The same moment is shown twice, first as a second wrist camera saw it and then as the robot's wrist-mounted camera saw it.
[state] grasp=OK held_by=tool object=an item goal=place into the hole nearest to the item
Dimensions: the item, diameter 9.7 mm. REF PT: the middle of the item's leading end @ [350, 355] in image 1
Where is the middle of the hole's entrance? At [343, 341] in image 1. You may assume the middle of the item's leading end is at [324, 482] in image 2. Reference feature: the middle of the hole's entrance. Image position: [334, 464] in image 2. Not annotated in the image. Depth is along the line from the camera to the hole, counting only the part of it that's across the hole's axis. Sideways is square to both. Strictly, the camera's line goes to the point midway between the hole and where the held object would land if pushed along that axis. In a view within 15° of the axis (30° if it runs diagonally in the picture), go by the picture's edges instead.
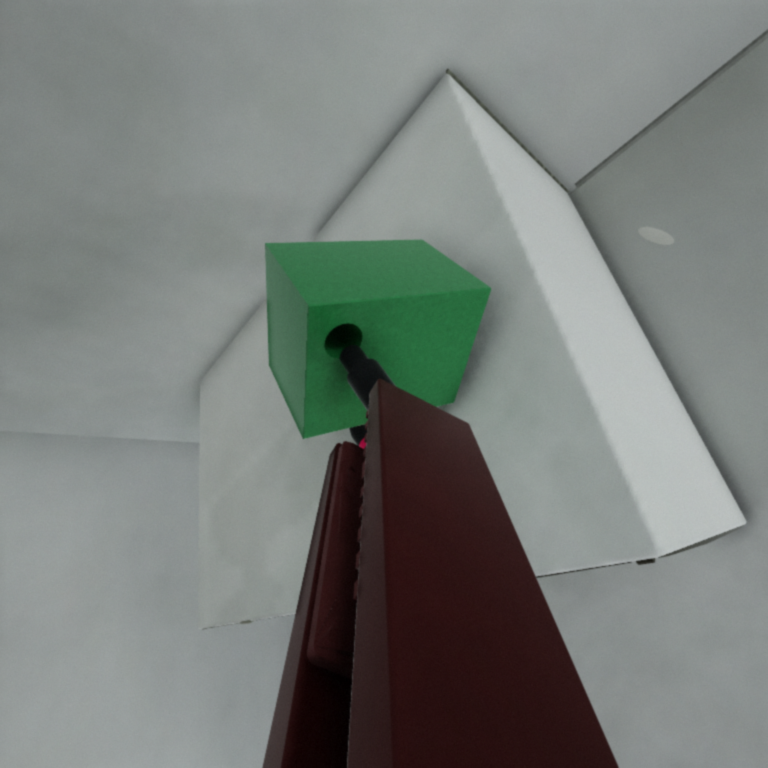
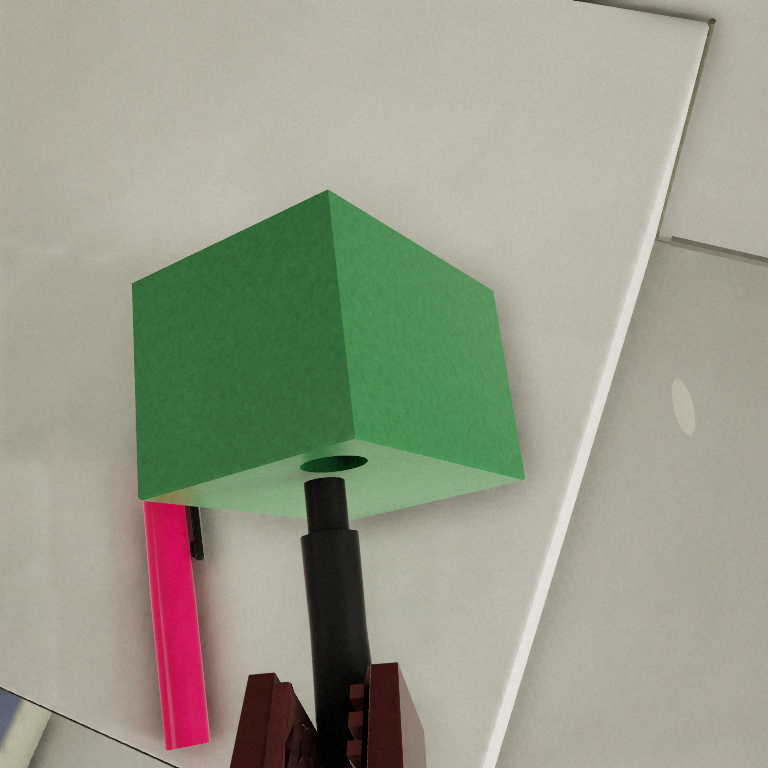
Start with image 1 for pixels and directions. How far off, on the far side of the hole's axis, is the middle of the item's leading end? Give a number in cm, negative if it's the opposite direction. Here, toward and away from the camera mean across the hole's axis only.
0.39

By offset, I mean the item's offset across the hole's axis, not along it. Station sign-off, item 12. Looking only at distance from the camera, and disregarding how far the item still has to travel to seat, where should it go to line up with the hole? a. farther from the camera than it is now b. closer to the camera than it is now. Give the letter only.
b

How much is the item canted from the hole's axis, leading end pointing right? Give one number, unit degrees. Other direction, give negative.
0

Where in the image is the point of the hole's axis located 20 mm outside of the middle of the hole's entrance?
[375, 384]

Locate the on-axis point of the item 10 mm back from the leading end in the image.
[365, 376]

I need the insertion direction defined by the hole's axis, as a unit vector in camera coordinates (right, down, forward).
[-0.45, -0.60, 0.67]

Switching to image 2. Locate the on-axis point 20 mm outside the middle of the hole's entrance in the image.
[346, 586]

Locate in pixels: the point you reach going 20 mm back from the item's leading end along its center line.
[336, 603]

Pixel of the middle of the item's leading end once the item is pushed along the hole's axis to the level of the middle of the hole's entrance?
[323, 470]

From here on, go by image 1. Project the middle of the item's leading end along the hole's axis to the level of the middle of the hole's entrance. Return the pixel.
[348, 351]

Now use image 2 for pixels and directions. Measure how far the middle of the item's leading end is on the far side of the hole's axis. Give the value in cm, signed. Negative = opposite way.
0.34

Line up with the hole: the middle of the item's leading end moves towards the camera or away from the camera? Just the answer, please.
towards
